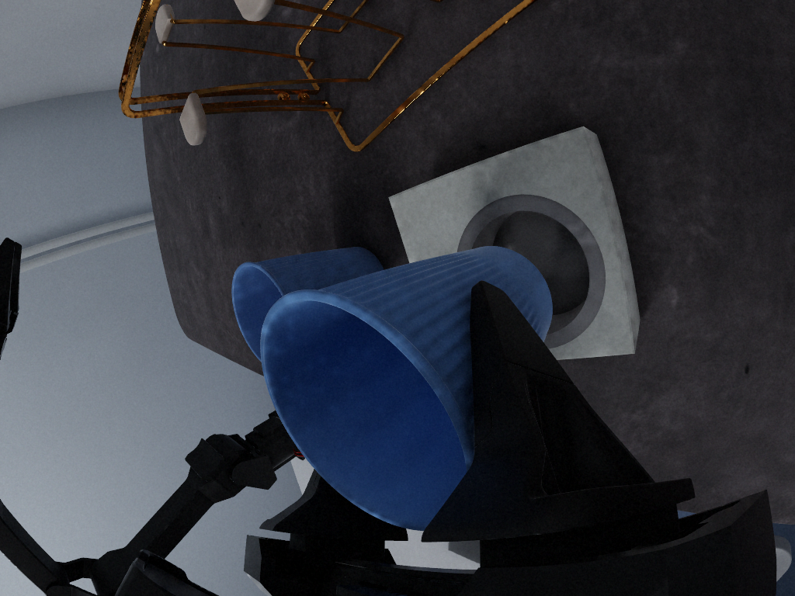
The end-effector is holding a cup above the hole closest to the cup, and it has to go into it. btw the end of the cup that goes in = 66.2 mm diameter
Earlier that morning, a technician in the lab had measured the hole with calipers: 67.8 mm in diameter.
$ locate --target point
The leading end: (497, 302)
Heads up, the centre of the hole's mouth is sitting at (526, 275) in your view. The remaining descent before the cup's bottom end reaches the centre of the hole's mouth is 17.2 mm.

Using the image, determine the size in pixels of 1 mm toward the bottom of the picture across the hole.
1.8

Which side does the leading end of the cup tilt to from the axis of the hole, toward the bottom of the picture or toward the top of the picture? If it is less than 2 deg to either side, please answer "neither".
neither

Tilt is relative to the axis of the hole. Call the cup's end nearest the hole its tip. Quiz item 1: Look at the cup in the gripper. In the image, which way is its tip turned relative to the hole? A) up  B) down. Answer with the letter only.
A

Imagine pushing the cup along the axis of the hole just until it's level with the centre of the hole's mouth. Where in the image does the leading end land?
(510, 292)

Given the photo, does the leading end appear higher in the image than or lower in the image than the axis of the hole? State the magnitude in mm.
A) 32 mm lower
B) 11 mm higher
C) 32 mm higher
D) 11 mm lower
D

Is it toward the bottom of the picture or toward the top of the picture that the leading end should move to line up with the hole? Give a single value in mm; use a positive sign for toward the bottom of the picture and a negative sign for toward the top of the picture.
-11

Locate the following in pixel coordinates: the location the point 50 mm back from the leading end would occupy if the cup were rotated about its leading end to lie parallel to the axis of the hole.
(448, 342)

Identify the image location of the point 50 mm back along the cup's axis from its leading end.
(448, 345)

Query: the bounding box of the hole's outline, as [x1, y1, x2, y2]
[469, 210, 589, 335]

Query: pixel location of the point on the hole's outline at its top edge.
(532, 211)

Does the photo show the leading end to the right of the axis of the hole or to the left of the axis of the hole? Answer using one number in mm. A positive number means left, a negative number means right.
+8

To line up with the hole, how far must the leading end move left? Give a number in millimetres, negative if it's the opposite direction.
-8
